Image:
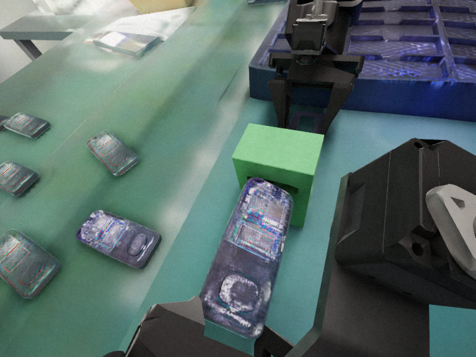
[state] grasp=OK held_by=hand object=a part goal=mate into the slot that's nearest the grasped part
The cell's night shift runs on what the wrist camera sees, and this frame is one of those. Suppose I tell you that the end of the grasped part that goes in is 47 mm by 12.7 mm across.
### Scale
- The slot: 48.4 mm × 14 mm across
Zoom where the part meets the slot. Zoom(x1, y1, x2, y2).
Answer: zoom(130, 130, 350, 350)
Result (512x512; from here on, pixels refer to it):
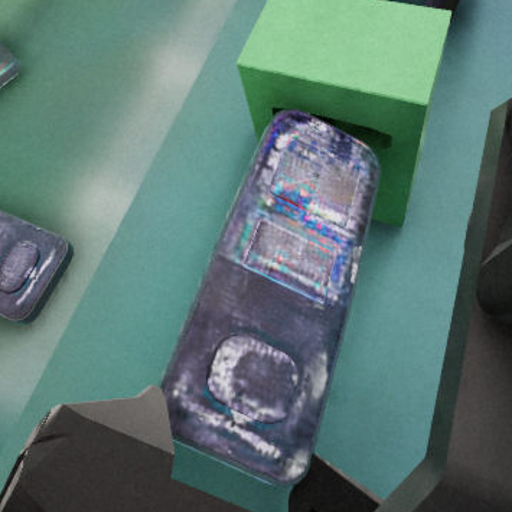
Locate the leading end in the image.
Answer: (329, 130)
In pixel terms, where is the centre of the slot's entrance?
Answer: (330, 127)
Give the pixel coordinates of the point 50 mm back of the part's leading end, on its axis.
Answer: (291, 243)
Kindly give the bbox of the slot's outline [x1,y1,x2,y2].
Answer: [272, 107, 392, 148]
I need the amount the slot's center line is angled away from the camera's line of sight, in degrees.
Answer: 59°
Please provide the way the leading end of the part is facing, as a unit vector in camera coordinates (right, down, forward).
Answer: [0.33, -0.75, 0.57]
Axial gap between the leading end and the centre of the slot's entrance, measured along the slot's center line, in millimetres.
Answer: 1.6 mm
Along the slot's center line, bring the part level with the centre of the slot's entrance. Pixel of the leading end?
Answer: (330, 127)
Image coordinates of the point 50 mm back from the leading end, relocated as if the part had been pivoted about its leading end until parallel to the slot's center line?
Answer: (286, 247)
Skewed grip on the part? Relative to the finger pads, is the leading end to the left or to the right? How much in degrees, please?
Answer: right, 1°
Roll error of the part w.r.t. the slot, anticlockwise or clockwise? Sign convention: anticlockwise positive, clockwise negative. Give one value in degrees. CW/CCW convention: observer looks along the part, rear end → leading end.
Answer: -26
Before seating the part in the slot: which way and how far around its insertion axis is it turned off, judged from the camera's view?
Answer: clockwise 26°
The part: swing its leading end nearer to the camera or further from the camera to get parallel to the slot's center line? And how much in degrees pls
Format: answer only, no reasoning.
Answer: nearer, 6°
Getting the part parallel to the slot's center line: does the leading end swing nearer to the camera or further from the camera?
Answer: nearer
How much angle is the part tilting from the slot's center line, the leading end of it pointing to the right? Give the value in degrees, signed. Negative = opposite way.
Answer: -2
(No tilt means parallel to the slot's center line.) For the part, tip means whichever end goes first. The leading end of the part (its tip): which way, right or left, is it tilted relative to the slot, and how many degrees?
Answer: Left, 2°
